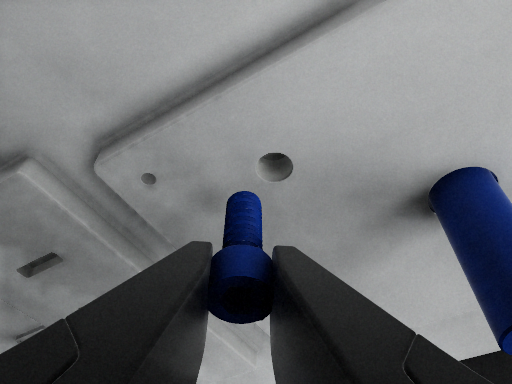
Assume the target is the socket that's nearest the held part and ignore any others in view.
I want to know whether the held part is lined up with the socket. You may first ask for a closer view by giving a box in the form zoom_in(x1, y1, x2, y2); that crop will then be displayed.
zoom_in(120, 150, 340, 370)
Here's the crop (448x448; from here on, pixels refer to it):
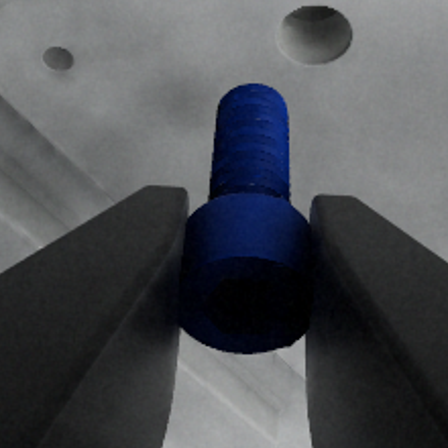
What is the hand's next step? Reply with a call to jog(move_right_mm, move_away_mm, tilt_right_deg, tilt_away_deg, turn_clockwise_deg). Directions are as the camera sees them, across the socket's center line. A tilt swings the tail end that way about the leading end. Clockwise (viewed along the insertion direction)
jog(7.3, -2.0, 0, 6, 0)
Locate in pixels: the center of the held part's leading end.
(252, 112)
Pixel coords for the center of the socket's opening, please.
(314, 36)
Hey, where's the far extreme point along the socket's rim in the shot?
(313, 65)
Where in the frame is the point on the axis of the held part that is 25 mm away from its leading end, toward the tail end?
(246, 280)
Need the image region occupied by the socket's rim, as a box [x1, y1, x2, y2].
[278, 6, 351, 65]
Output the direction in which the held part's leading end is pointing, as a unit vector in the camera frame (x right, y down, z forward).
[0.00, -0.56, 0.83]
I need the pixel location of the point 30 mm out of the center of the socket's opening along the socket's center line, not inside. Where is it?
(324, 228)
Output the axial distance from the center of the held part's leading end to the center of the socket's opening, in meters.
0.0114 m
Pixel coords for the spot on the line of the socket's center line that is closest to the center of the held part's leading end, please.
(317, 98)
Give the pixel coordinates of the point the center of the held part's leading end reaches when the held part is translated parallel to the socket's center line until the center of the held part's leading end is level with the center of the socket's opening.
(254, 50)
